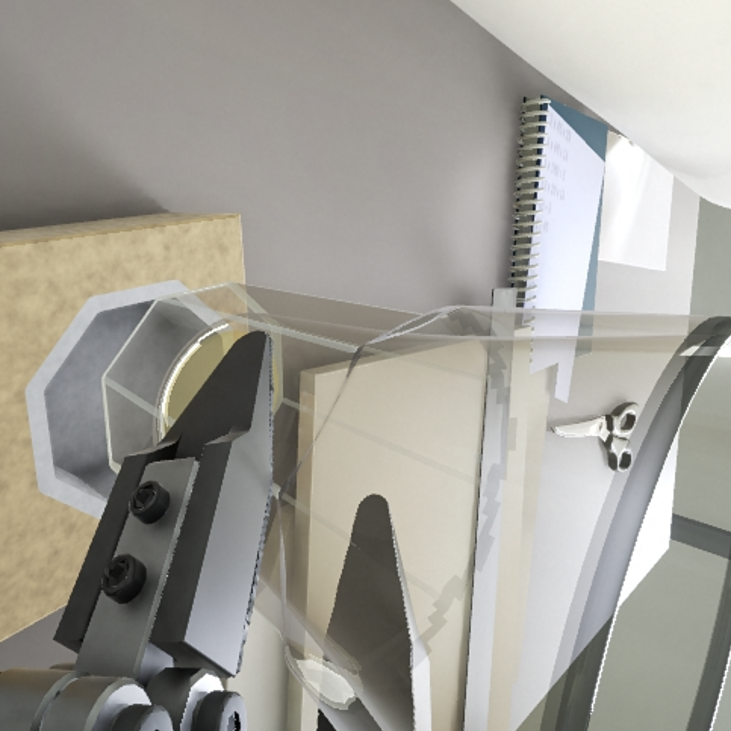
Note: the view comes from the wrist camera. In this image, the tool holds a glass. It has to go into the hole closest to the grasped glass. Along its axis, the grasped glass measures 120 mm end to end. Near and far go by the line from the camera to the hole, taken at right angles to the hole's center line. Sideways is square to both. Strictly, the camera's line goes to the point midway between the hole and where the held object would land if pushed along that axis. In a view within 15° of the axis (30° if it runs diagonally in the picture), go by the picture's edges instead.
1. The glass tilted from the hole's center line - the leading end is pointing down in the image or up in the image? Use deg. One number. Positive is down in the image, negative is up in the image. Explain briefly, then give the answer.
Leading end at (199, 387)
50 mm back along its center line: (324, 450)
If it were straight, that would be at (329, 437)
The difference has a component of 13.7 px down in the image
At about 4.56 px/mm, that's 13.7 / 4.56 = 3.0 mm
Its tail end leans asin(3.0 / 50) = 3° that way, so its leading end points up in the image
Final answer: -3

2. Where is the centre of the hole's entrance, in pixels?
(147, 400)

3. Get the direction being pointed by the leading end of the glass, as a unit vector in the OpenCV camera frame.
[-0.67, -0.13, 0.74]

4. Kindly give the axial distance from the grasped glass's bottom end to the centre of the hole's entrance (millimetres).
24.5 mm

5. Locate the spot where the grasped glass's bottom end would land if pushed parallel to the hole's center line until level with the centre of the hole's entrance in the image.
(153, 370)
